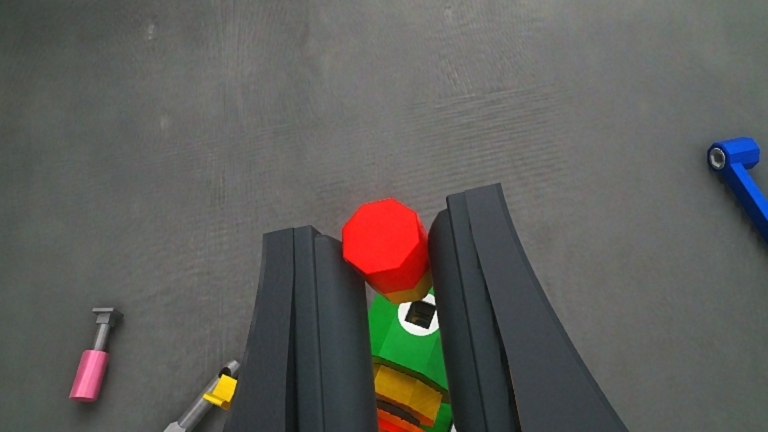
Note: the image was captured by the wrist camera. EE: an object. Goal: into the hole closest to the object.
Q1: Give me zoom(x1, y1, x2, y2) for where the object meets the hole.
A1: zoom(350, 190, 500, 340)
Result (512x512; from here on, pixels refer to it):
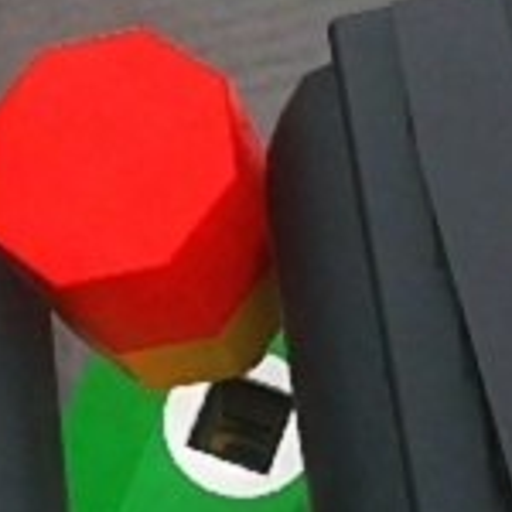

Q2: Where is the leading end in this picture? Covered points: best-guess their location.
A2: x=242, y=351

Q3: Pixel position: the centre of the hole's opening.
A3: x=241, y=420

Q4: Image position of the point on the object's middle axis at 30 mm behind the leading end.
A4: x=133, y=199

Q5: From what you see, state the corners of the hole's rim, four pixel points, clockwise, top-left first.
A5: x=219, y=372, x=292, y=399, x=265, y=471, x=190, y=442

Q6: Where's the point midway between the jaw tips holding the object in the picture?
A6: x=137, y=126

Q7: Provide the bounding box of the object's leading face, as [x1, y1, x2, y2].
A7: [213, 323, 271, 380]

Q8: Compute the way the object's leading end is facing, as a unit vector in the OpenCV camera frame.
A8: [0.29, 0.45, 0.85]

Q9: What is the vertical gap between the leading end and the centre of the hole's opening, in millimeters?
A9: 14.0 mm

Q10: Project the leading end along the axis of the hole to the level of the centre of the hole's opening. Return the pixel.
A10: x=241, y=415

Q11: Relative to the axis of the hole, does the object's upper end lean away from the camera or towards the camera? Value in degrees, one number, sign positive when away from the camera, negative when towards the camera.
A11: -4.1

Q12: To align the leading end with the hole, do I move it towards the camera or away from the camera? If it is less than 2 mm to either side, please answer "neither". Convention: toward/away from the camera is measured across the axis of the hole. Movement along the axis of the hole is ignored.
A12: neither

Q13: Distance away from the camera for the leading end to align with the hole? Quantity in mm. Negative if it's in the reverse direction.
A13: -0.5

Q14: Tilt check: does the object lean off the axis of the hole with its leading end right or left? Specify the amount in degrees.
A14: right, 13.4 degrees

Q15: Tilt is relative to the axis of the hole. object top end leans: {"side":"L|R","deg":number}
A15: {"side":"L","deg":13.4}

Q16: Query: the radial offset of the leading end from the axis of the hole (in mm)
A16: 0.5 mm
